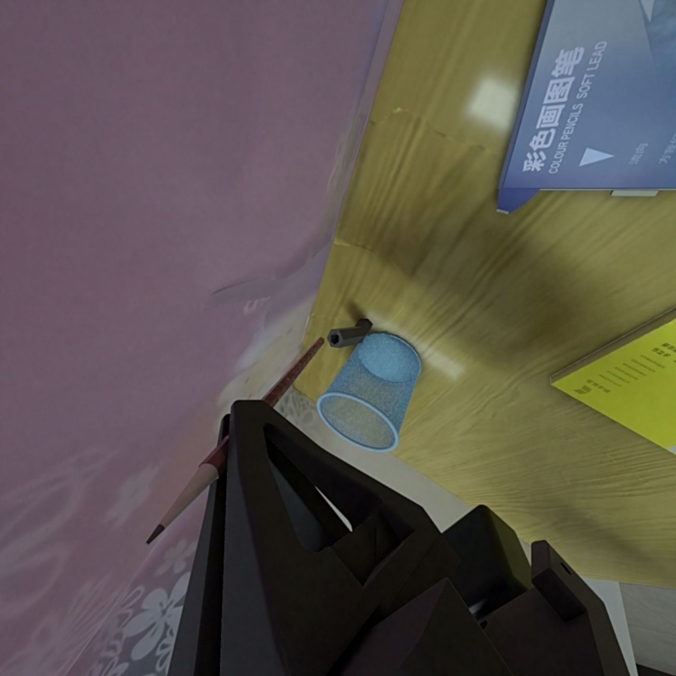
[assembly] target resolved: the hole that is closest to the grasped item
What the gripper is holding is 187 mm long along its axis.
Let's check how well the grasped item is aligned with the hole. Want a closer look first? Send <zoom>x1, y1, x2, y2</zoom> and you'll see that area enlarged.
<zoom>280, 290, 380, 390</zoom>
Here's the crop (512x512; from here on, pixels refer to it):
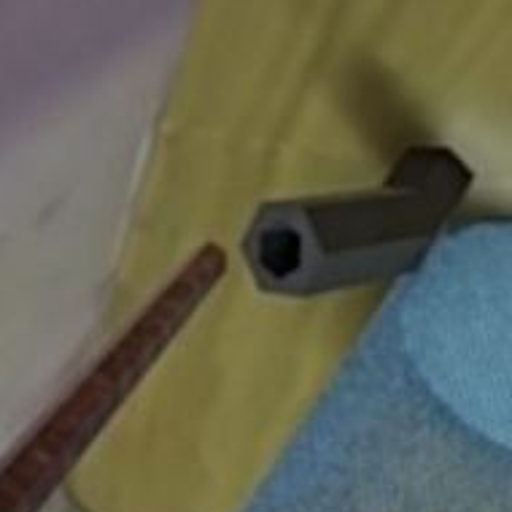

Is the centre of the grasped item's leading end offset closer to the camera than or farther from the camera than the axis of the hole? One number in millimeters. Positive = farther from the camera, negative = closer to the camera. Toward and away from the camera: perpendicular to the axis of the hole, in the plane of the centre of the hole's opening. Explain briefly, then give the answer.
Leading end at (210, 259), hole at (280, 250)
Gap along the axis ≈ 23.9 mm
Pushed straight in, it lands at (288, 246)
Its miss has a component of 9.2 px closer to the camera
Scale that way ≈ 4.04 px/mm
Offset = 9.2 / 4.04 = 2.3 mm
=> -2.3

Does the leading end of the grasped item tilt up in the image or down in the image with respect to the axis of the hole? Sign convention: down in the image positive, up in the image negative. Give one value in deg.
-12

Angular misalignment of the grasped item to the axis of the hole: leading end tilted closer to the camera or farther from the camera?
farther
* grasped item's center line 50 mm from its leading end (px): (137, 345)
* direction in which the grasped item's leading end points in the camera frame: [0.15, -0.24, 0.96]
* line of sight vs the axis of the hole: 38°
